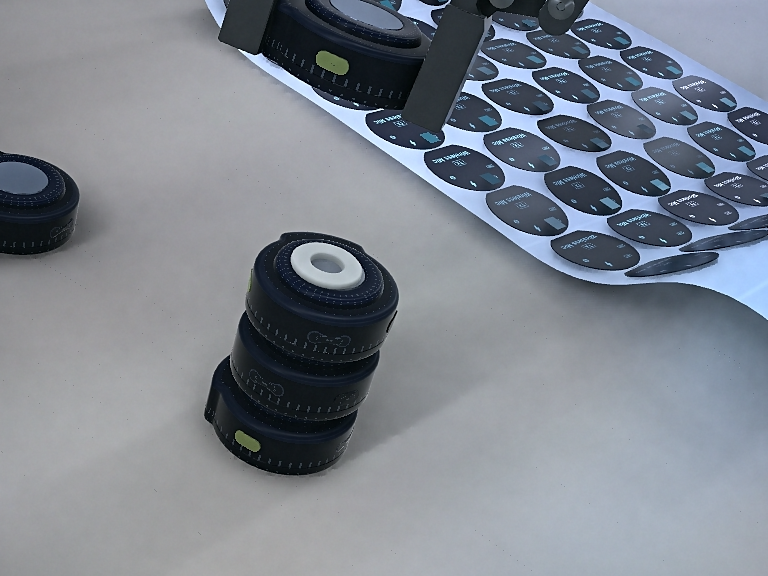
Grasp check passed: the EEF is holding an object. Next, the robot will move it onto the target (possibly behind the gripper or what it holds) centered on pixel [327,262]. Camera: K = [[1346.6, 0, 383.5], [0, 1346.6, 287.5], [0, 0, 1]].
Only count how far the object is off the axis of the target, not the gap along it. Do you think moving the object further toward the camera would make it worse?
No
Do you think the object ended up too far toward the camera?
No
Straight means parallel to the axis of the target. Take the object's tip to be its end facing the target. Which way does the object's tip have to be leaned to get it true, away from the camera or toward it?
Away
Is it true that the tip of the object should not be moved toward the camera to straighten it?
Yes
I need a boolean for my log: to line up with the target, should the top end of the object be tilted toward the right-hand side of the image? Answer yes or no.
no
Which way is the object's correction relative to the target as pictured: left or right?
Right
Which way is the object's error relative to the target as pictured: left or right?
Left
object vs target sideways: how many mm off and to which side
7.5 mm, left
